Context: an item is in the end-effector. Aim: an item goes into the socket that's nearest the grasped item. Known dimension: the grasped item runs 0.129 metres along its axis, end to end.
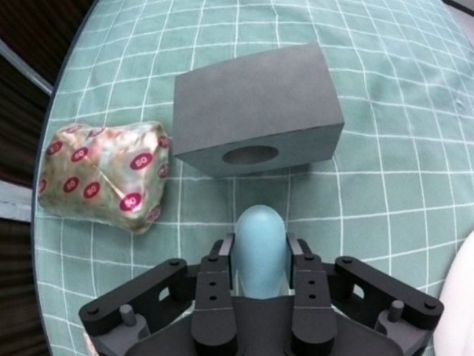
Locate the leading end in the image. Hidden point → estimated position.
[259, 205]
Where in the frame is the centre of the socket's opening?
[250, 156]
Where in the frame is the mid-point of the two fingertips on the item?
[260, 249]
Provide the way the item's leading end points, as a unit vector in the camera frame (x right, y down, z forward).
[-0.02, -0.99, 0.17]
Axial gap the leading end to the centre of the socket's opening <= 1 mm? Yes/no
No
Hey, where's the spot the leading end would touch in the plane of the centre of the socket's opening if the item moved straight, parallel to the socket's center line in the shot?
[253, 157]
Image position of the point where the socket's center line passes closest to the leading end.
[256, 204]
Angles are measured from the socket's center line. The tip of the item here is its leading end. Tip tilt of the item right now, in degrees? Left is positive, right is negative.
-6°
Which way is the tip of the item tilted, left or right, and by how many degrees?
Right, 6 degrees
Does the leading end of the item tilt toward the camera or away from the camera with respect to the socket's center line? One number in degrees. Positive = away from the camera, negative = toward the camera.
-3
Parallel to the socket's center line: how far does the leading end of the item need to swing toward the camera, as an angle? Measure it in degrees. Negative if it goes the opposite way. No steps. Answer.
-3
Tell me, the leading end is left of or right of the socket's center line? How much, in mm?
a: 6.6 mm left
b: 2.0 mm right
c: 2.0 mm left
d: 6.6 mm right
b
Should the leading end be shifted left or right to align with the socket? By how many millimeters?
Left, 2.0 mm
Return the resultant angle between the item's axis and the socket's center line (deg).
7°
